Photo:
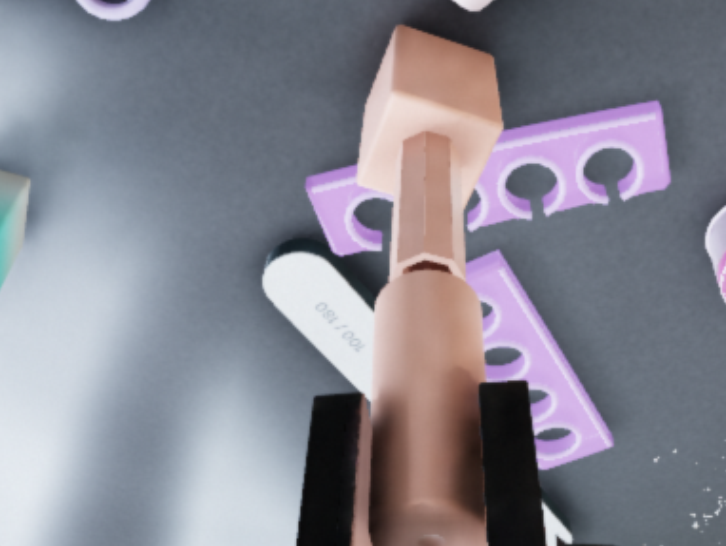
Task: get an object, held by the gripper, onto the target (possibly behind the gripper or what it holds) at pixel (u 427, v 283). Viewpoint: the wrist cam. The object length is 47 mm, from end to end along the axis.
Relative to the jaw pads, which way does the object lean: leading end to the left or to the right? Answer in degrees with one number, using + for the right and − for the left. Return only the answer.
0
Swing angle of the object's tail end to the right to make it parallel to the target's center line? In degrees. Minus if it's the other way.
-1
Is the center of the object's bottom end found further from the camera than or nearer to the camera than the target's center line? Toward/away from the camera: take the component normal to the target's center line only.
nearer
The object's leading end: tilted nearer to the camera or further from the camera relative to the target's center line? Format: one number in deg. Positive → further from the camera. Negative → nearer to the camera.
2
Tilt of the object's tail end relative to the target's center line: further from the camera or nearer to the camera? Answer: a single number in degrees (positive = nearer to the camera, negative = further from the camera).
2
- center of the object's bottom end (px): (427, 312)
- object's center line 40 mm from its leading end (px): (430, 500)
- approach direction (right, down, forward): [-0.01, -0.73, 0.68]
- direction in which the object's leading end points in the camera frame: [-0.02, -0.71, 0.70]
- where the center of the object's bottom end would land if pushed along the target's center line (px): (427, 273)
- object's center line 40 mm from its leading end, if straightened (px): (427, 505)
